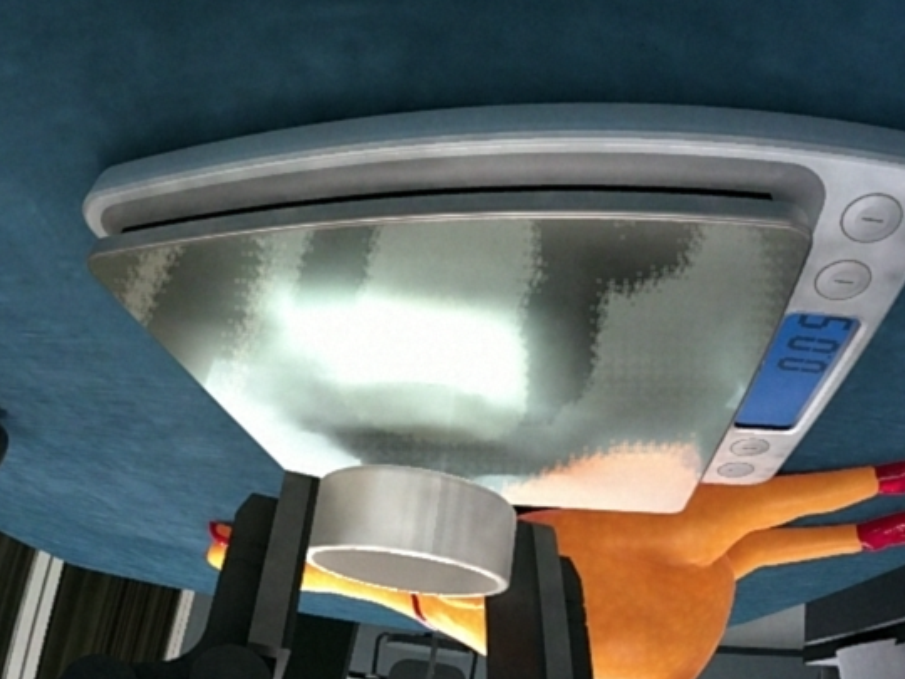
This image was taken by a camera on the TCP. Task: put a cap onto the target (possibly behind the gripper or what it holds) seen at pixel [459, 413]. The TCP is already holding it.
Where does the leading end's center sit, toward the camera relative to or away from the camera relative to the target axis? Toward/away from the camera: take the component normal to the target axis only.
Away
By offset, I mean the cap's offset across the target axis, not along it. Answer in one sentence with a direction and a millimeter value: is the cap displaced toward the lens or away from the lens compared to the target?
It is displaced 19.7 mm away from the lens.
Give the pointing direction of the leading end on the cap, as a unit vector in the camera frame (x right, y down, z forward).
[0.18, -0.92, 0.35]
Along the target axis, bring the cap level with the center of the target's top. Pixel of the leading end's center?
(423, 450)
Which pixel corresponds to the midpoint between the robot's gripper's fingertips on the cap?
(409, 545)
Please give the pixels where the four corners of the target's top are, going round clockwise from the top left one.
(71, 257), (825, 225), (683, 515), (304, 491)
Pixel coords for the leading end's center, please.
(416, 499)
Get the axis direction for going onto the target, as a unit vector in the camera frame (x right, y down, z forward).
[0.17, -0.92, 0.36]
